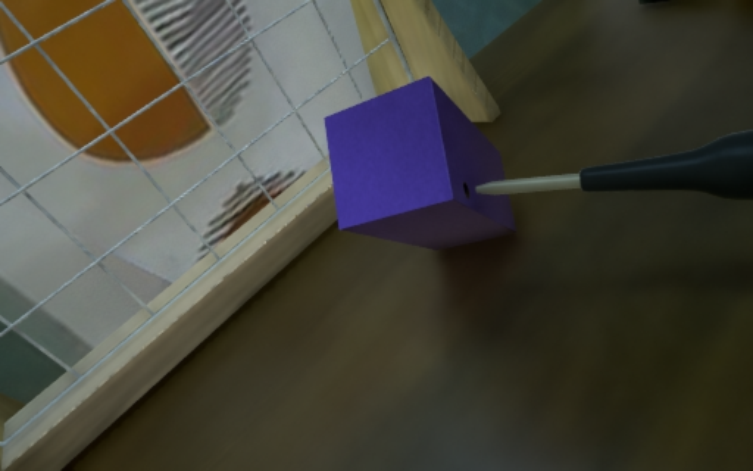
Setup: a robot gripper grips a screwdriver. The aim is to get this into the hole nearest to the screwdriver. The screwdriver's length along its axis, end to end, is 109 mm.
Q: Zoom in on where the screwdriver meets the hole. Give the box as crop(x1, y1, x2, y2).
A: crop(400, 120, 550, 270)
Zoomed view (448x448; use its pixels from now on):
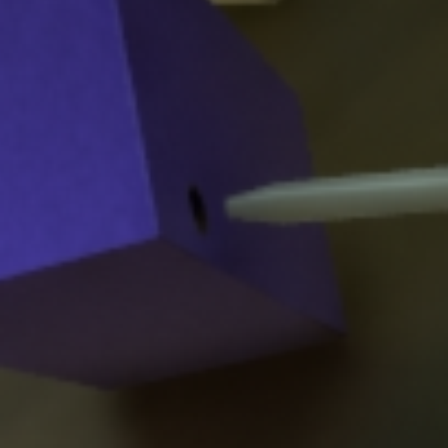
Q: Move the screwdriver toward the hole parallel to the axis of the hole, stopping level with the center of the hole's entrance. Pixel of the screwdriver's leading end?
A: [214, 211]
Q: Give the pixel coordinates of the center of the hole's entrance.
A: [198, 210]
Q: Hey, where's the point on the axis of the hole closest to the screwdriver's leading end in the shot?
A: [212, 206]
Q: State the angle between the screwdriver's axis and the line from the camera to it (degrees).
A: 78
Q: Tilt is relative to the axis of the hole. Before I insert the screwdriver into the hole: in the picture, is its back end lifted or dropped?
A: Dropped
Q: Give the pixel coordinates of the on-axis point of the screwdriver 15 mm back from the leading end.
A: [357, 196]
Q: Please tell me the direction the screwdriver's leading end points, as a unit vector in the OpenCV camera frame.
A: [-0.91, 0.05, 0.41]
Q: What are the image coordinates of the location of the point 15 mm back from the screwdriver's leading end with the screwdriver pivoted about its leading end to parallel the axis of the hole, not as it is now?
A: [353, 173]
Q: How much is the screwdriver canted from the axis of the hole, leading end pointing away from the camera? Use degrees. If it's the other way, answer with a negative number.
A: -1
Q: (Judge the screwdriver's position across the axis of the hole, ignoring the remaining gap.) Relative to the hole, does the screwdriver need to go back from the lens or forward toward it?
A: Forward toward the lens, 7.1 mm.
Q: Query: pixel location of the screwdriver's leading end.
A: [228, 207]
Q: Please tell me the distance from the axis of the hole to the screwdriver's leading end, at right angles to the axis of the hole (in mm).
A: 7.1
